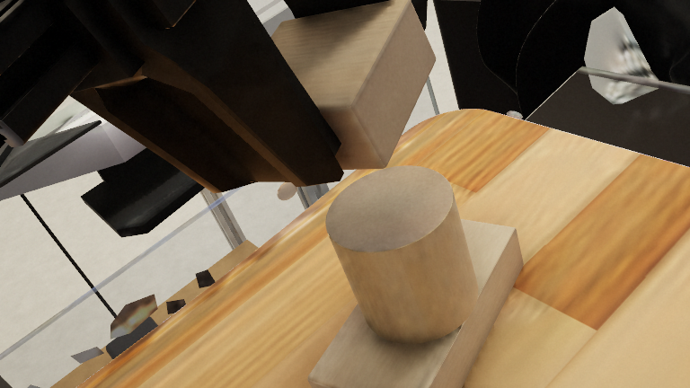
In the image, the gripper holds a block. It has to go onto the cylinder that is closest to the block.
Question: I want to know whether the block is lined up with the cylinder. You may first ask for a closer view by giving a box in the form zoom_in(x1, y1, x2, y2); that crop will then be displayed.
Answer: zoom_in(170, 0, 540, 370)
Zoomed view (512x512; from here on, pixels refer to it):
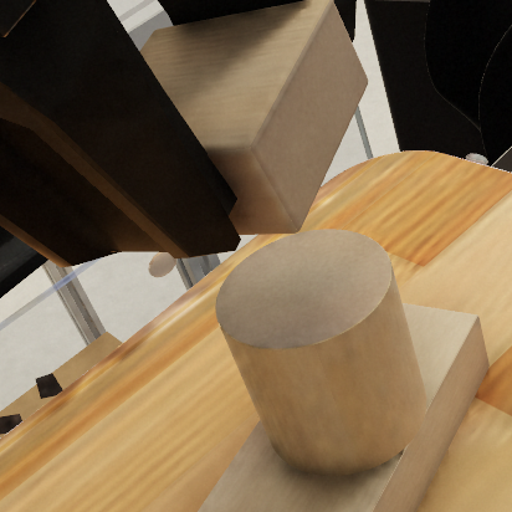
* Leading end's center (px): (241, 161)
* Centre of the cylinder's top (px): (301, 284)
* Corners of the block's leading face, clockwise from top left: (196, 104), (372, 81), (300, 237), (111, 241)
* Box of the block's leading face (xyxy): [111, 81, 372, 241]
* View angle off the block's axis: 58°
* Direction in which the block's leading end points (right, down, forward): [0.42, 0.66, 0.62]
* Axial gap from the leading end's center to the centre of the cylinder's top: 27 mm
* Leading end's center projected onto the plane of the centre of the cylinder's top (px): (292, 303)
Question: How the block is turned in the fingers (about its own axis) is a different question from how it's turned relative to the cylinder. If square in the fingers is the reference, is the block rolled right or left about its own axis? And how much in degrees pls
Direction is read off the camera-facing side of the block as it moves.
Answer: 0°
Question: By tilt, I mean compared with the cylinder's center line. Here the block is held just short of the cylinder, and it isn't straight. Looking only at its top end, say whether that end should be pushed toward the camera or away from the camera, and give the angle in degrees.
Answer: Away from the camera, 4°
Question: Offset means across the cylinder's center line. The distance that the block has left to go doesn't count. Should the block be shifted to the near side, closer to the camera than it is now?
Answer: No
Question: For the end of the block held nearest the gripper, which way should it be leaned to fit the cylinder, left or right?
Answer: right
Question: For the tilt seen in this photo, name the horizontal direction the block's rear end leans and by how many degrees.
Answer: Left, 8°
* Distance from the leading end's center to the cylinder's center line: 5 mm
